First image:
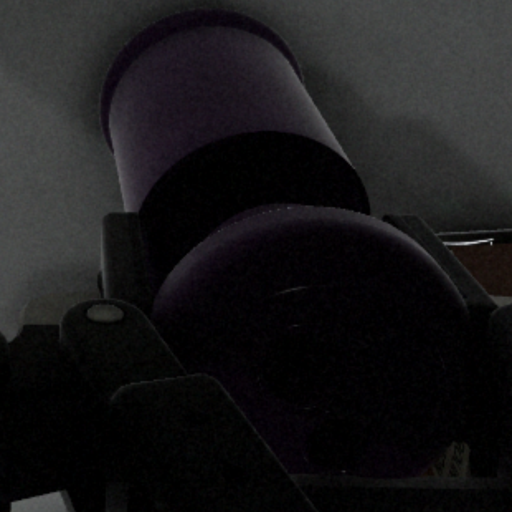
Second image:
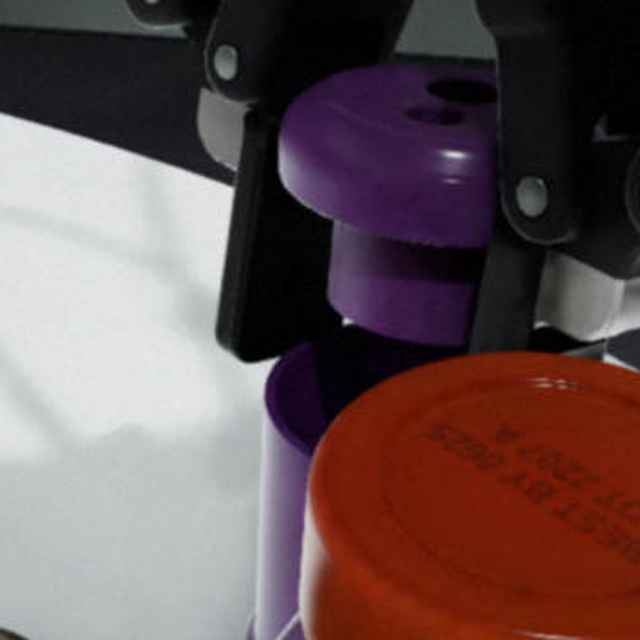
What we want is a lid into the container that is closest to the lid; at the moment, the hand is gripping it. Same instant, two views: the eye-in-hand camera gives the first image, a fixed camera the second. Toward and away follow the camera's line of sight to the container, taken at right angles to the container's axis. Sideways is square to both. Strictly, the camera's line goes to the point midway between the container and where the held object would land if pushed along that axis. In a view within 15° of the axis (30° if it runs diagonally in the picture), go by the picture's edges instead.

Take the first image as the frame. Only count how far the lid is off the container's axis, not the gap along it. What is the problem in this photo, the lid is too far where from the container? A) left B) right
B
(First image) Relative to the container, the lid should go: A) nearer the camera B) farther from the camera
B
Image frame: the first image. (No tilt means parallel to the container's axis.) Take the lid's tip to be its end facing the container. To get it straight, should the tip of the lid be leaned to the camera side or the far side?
Lean it 8° to the camera side.
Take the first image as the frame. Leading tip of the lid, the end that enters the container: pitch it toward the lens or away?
Toward the lens
